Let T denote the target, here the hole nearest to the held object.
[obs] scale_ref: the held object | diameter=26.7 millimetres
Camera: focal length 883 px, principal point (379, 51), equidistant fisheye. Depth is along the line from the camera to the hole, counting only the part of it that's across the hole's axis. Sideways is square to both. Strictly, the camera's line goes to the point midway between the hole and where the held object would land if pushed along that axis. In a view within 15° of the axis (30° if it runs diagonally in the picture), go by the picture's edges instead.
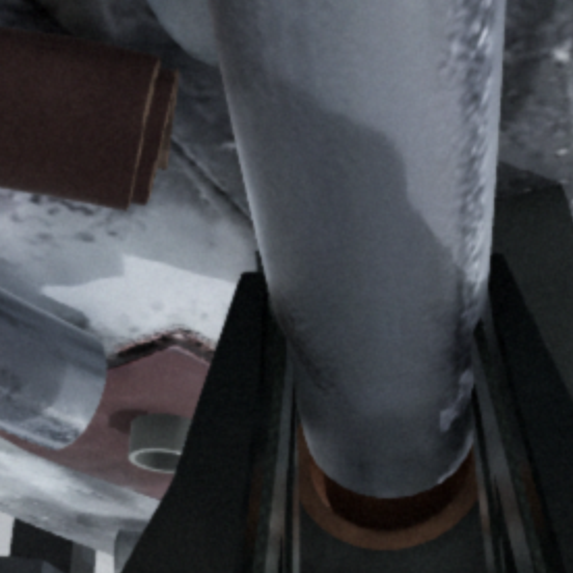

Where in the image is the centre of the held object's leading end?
(389, 422)

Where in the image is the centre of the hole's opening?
(389, 453)

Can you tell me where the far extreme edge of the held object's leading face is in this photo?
(357, 357)

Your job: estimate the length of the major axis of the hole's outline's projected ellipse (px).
163

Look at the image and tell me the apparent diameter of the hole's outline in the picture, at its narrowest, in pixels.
147

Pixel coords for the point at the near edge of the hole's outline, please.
(423, 522)

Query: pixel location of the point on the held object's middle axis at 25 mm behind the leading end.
(383, 336)

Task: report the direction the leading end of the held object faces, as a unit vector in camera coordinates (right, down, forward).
[0.04, 0.78, 0.62]

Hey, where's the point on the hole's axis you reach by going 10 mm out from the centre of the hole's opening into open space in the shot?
(379, 433)

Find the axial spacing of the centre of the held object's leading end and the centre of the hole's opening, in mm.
15.4

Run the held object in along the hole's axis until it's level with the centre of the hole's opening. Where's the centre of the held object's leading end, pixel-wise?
(404, 453)

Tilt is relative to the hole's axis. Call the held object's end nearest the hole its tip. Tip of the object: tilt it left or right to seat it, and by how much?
Right by 9°

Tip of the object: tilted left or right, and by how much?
Left by 9°

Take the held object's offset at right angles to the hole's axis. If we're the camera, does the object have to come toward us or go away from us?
away from us

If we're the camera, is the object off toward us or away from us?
toward us

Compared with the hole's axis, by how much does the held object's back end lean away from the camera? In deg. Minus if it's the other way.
2

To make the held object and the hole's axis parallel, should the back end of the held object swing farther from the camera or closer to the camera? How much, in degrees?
2 degrees closer
